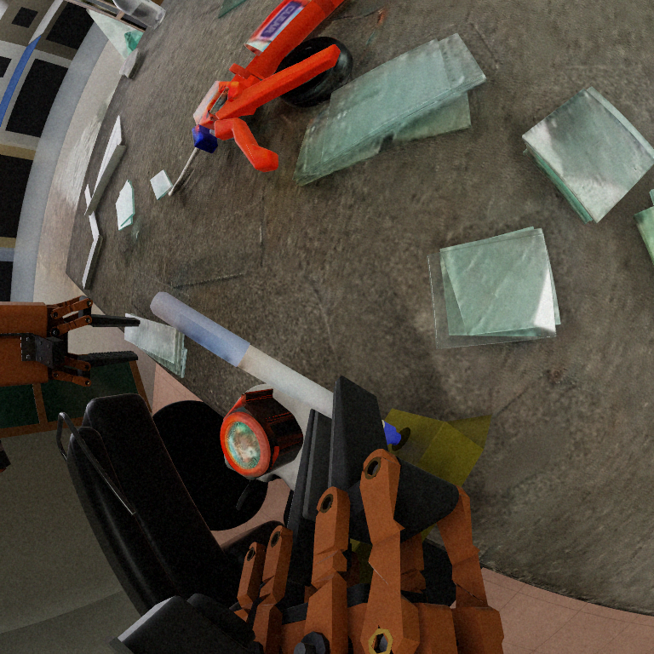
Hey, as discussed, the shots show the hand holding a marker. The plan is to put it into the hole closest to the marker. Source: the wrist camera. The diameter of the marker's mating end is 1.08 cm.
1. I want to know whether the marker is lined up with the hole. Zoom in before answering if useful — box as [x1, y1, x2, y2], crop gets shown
[350, 390, 450, 490]
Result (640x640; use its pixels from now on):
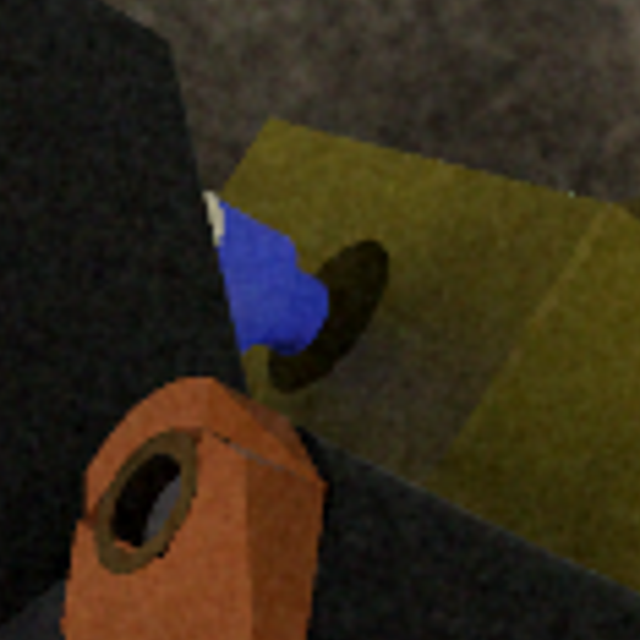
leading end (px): (299, 317)
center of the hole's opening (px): (327, 315)
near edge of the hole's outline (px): (360, 337)
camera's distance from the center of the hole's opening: 17.0 cm
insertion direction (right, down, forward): [0.80, 0.60, 0.06]
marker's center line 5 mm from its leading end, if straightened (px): (252, 285)
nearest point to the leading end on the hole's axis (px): (313, 305)
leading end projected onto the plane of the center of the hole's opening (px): (313, 326)
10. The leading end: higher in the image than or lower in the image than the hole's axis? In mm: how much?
lower, 1 mm
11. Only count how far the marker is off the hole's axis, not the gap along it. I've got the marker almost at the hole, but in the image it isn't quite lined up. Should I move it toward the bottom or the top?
top
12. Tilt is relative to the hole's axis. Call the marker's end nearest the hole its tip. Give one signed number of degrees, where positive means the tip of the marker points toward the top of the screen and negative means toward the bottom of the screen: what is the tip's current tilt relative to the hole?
6
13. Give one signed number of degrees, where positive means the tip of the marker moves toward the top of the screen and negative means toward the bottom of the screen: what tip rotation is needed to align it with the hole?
-6
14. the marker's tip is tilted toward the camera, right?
no
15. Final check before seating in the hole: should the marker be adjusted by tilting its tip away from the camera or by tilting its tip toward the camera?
It should be adjusted by tilting its tip 10° toward the camera.
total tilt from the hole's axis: 12 degrees
